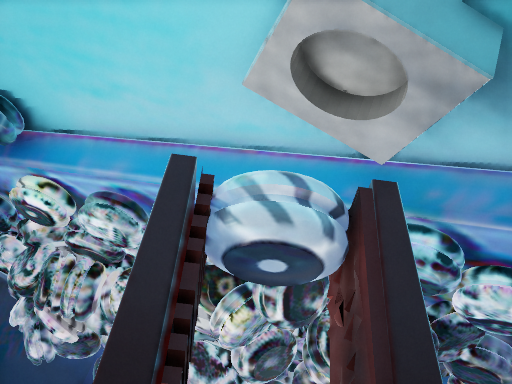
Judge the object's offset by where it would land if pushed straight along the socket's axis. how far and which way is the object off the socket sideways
3 mm left

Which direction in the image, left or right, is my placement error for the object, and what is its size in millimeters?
Left, 3 mm

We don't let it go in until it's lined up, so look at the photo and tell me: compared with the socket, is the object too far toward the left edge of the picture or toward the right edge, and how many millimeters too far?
Toward the left edge, 3 mm

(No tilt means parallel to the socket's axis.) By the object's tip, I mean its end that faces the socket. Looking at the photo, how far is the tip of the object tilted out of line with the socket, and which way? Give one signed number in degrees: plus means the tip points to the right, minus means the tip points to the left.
-15.2°

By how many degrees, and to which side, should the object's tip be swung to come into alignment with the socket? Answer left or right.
15.2 degrees, right

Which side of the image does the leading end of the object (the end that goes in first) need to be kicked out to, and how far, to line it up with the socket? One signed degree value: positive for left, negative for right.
-15.2°

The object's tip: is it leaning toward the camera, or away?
away

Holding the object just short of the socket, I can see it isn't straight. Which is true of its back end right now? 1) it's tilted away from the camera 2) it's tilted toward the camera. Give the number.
2

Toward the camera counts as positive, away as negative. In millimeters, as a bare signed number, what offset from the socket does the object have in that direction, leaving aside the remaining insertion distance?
3

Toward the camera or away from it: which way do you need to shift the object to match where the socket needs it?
Away
